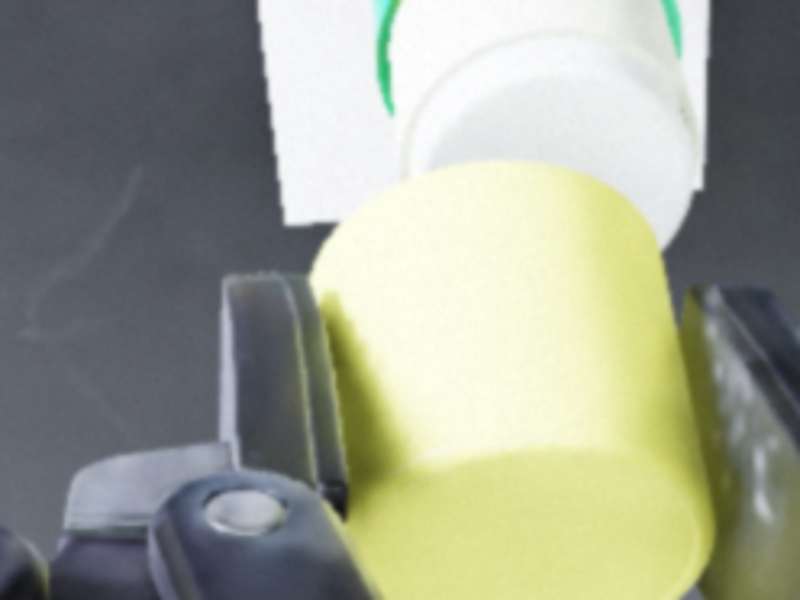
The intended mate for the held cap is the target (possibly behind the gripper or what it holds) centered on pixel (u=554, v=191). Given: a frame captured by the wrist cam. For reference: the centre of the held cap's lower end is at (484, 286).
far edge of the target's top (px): (570, 304)
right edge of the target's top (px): (697, 167)
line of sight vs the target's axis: 34°
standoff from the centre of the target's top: 8.2 mm
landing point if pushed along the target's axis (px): (477, 233)

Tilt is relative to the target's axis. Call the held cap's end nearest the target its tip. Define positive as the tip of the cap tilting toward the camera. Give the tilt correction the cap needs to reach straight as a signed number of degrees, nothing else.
-12

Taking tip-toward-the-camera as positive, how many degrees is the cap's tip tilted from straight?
12 degrees

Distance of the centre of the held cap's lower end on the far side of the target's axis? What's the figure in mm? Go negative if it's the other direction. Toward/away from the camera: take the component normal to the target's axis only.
3.0

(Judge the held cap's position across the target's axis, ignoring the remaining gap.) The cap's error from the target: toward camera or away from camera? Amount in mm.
Away from camera, 3.0 mm.
